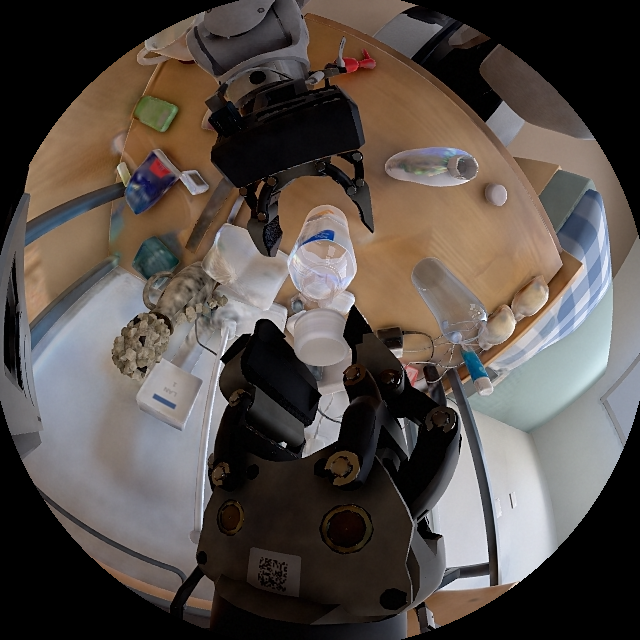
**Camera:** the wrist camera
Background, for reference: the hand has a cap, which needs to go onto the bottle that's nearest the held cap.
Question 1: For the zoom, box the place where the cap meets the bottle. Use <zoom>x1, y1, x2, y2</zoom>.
<zoom>270, 250, 390, 370</zoom>
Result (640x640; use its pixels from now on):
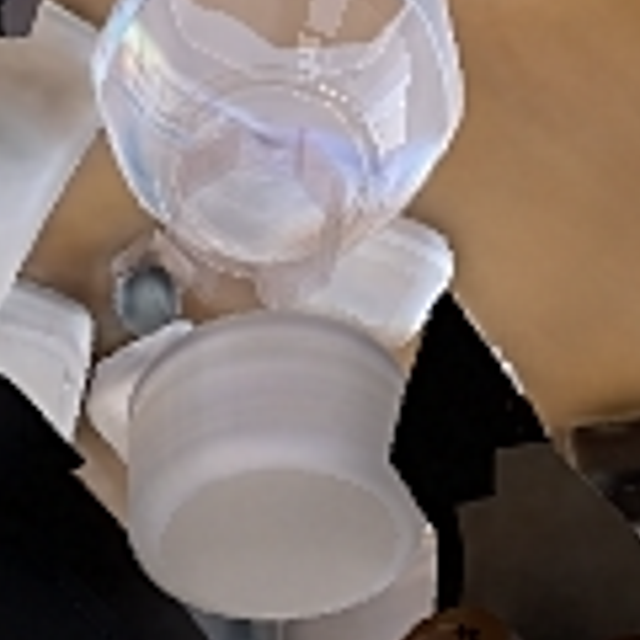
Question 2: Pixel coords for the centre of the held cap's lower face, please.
(270, 412)
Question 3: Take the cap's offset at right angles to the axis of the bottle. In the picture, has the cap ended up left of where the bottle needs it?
No
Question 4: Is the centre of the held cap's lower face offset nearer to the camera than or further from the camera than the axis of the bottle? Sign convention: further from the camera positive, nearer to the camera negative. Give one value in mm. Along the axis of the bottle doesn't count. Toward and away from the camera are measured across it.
-2.5
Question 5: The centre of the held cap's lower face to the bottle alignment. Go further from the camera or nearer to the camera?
further
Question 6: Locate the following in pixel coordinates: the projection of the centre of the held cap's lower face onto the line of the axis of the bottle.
(231, 427)
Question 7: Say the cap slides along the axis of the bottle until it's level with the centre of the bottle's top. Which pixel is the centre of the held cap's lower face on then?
(284, 228)
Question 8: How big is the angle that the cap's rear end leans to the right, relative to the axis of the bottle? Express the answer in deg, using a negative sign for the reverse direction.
+6
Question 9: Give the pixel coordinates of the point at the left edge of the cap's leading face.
(128, 410)
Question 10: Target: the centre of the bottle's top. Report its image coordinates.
(252, 241)
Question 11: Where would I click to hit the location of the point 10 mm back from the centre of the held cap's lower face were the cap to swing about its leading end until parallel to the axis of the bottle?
(266, 476)
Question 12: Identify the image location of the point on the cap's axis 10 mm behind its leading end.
(275, 486)
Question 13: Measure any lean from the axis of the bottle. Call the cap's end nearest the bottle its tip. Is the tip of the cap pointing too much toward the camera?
Yes
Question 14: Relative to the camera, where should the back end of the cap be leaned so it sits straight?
Toward the camera
